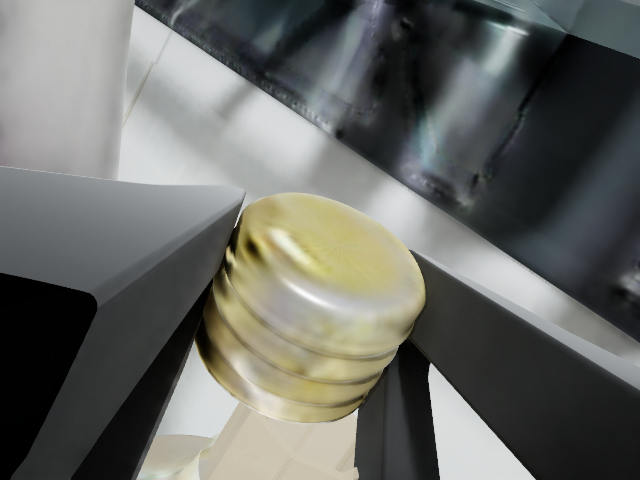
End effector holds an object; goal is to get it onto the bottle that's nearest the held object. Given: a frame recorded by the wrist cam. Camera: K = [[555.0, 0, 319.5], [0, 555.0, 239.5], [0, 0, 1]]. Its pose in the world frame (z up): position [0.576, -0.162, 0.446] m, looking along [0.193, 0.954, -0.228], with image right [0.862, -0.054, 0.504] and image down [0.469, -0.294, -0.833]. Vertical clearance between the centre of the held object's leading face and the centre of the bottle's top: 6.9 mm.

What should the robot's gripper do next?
Swing the object's top 3 degrees to the right and 17 degrees further from the camera, pivoting on its leading end. Shift the object 9.1 mm to the right. Then guide it straight on.
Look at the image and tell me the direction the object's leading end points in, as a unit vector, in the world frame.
[0.14, 0.27, -0.95]
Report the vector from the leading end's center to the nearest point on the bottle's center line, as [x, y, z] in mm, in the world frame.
[8.4, -3.4, 0.0]
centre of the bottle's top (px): [314, 421]
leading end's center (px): [286, 344]
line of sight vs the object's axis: 49 degrees
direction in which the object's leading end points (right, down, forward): [-0.38, 0.78, 0.50]
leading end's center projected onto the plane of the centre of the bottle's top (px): [262, 382]
